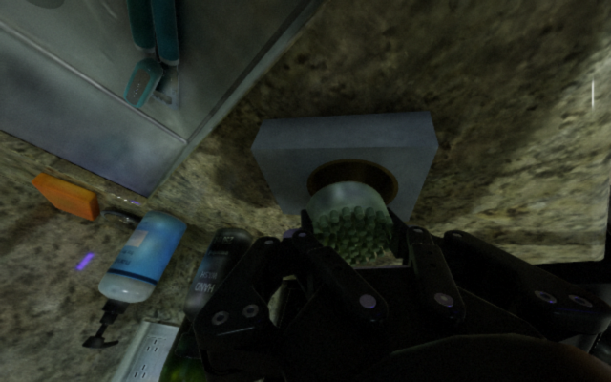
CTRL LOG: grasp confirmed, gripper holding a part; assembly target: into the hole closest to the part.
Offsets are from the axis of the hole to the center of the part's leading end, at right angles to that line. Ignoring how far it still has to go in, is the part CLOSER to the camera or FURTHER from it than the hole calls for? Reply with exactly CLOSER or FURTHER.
FURTHER

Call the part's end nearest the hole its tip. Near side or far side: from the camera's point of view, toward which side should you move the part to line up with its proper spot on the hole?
Near side

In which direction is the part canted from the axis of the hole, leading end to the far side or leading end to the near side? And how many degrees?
Far side, 11 deg

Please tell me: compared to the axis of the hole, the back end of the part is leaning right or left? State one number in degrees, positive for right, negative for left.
13

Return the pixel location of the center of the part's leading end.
(342, 207)

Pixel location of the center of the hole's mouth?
(350, 190)

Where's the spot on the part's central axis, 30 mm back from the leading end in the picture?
(349, 239)

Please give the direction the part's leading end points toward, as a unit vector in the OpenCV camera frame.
[-0.03, -0.67, 0.74]

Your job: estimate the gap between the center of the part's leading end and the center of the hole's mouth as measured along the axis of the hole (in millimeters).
8 mm

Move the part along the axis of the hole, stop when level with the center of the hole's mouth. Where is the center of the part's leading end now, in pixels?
(343, 200)

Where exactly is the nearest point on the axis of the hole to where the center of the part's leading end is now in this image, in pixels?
(349, 198)

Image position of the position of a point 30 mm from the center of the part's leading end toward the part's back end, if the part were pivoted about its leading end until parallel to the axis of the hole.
(340, 243)
